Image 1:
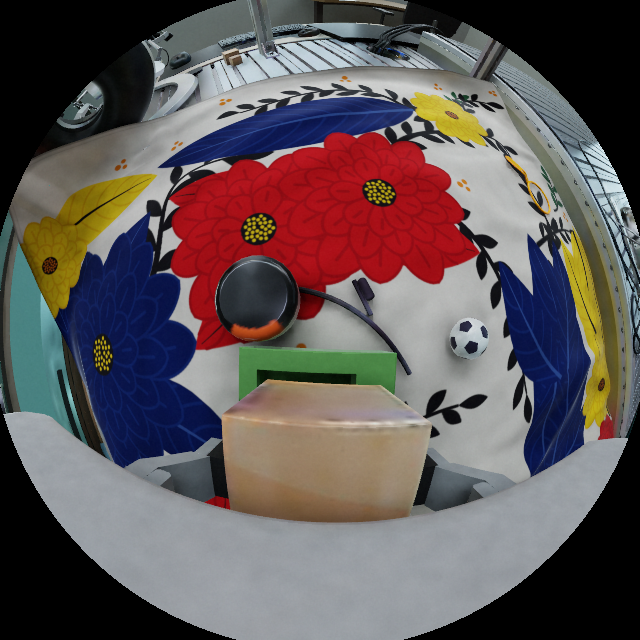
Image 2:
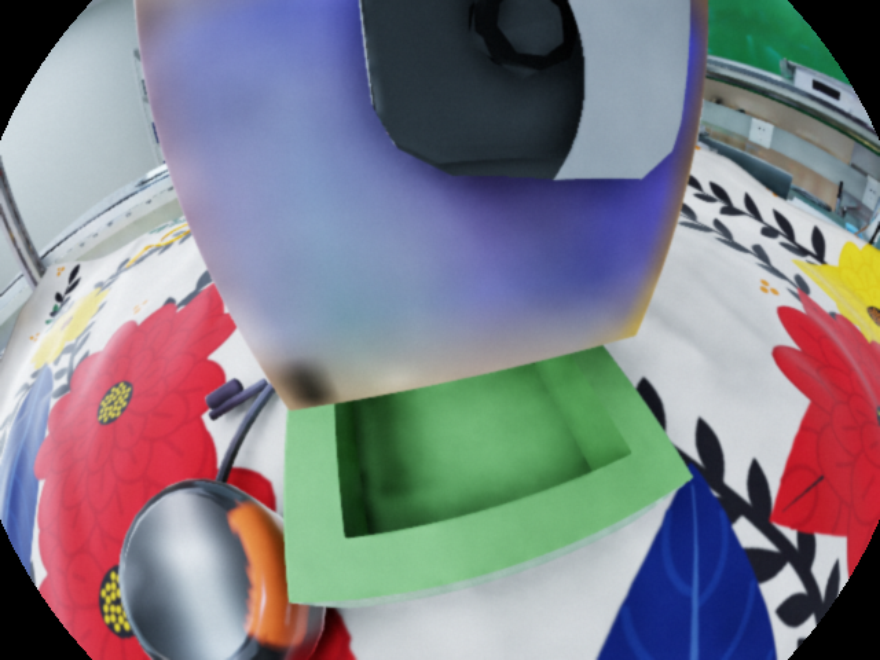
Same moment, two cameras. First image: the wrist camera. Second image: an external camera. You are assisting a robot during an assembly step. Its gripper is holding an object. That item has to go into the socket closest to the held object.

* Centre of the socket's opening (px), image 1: (304, 420)
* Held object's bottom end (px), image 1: (321, 436)
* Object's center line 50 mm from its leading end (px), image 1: (322, 494)
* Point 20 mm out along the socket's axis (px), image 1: (302, 432)
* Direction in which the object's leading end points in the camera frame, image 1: [0.00, 0.08, 1.00]
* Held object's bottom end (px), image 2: (439, 271)
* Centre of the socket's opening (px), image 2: (459, 385)
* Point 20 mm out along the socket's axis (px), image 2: (457, 324)
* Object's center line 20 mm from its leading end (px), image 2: (433, 180)
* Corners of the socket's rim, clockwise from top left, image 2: (333, 329), (524, 291), (632, 453), (344, 538)
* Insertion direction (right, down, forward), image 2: [0.07, 0.74, 0.67]
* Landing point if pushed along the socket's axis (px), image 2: (446, 357)
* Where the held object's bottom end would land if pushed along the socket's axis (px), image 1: (320, 419)
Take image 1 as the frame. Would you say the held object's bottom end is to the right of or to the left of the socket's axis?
Right
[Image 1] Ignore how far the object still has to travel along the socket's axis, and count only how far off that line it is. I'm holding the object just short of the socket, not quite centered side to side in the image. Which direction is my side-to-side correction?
Leftward.
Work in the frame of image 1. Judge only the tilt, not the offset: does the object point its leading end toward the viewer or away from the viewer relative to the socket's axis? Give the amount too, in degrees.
0°
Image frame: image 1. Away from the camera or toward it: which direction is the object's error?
Toward the camera.
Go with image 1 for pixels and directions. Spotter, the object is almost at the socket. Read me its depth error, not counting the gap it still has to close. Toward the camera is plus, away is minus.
+1 mm
